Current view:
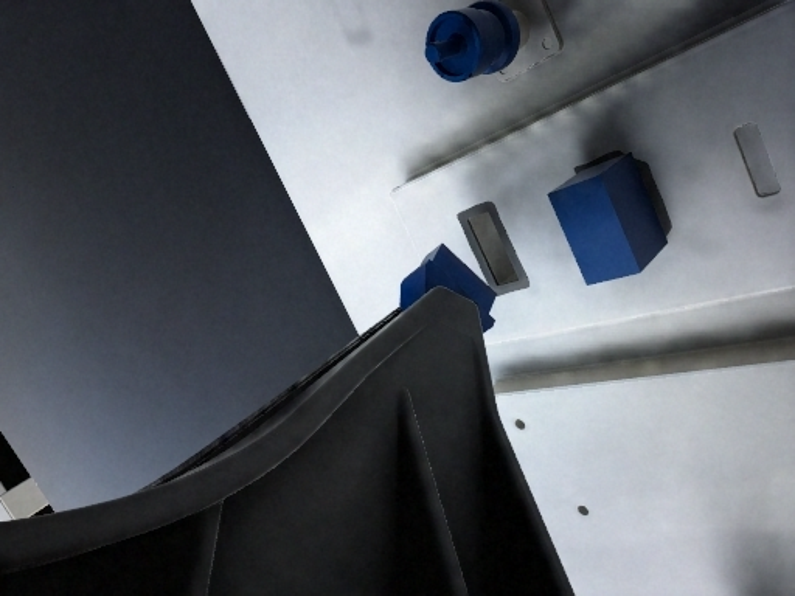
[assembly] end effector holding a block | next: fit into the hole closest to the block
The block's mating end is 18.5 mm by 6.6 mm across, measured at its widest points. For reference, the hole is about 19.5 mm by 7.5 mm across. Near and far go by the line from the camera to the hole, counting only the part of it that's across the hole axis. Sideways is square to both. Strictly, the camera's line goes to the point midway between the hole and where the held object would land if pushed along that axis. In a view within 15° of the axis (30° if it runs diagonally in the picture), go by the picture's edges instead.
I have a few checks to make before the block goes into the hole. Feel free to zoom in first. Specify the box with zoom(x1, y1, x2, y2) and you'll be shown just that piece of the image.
zoom(380, 130, 570, 320)
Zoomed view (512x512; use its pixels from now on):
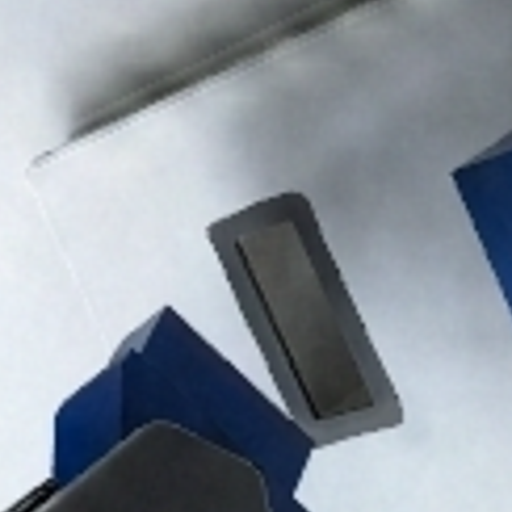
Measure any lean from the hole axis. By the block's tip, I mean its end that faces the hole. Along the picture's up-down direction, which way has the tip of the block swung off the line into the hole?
Upward
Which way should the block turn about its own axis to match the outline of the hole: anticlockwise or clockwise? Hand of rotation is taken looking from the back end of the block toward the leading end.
clockwise
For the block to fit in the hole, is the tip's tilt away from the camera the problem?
Yes
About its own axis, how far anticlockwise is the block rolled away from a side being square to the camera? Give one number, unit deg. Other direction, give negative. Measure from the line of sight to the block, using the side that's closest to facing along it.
-22.3
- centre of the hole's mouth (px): (303, 322)
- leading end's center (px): (218, 391)
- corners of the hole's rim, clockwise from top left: (231, 240), (291, 218), (376, 406), (314, 422)
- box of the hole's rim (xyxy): [231, 218, 376, 422]
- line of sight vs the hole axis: 38.6 deg
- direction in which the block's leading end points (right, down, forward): [0.35, -0.61, 0.70]
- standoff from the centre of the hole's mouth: 14.8 mm
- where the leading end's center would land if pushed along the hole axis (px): (302, 330)
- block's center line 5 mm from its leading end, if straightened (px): (187, 413)
